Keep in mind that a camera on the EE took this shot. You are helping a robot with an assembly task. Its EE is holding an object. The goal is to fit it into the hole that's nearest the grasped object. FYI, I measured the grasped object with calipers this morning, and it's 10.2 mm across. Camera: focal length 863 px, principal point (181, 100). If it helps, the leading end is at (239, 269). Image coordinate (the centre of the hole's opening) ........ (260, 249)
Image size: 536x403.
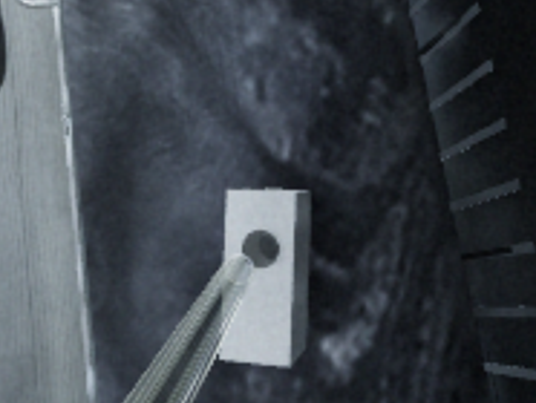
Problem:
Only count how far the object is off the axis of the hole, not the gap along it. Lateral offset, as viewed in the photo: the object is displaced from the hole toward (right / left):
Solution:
Left
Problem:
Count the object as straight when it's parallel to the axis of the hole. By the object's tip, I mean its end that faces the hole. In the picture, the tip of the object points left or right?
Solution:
left
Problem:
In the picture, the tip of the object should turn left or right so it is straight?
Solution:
right
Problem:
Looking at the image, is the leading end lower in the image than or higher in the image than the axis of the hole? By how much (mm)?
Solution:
lower, 6 mm
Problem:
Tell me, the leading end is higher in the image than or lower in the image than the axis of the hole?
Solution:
lower
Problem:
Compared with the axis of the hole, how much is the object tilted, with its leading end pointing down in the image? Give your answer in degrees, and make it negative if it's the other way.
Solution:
-5
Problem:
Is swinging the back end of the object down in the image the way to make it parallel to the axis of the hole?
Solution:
no
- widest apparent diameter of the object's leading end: 33 px
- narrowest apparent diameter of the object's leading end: 31 px
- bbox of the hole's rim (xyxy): [241, 229, 279, 268]
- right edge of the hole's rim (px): (279, 249)
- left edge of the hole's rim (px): (241, 248)
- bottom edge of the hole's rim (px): (260, 268)
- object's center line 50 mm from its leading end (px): (216, 306)
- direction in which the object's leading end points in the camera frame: [0.18, 0.00, 0.98]
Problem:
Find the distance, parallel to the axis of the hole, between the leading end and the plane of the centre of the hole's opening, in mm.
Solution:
Unclear when looking along the axis: about 0 to 16 mm. A look from the side would settle it.
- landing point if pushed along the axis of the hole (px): (246, 266)
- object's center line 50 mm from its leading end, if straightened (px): (195, 287)
